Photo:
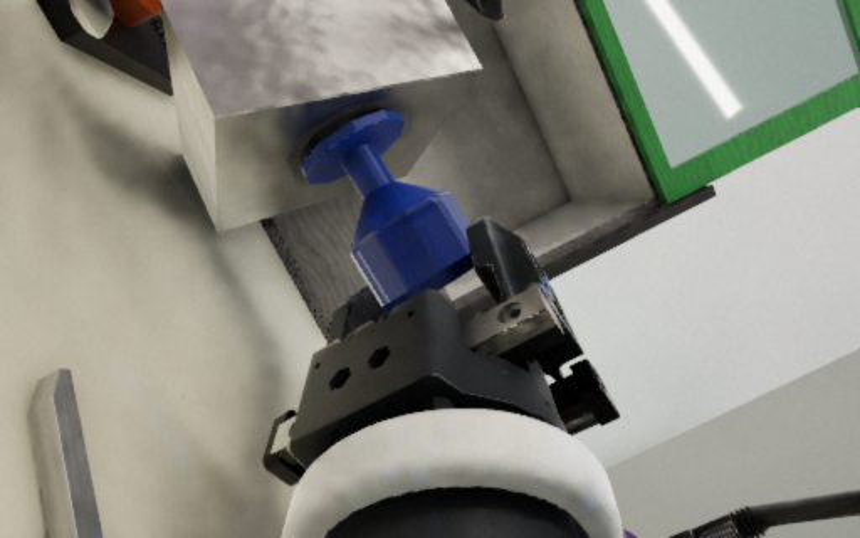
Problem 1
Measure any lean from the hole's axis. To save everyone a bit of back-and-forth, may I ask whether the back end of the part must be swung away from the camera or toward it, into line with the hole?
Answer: Toward

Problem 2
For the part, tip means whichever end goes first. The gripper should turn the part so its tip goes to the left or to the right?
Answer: So the tip goes to the right.

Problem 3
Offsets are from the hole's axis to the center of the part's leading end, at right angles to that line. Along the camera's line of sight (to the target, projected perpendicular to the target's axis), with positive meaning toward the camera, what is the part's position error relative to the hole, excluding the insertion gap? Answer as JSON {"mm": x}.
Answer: {"mm": 8.7}

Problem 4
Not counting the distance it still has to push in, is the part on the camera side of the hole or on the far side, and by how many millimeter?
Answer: On the camera side, 8.7 mm.

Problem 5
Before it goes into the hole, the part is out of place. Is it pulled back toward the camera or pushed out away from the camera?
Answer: Pulled back
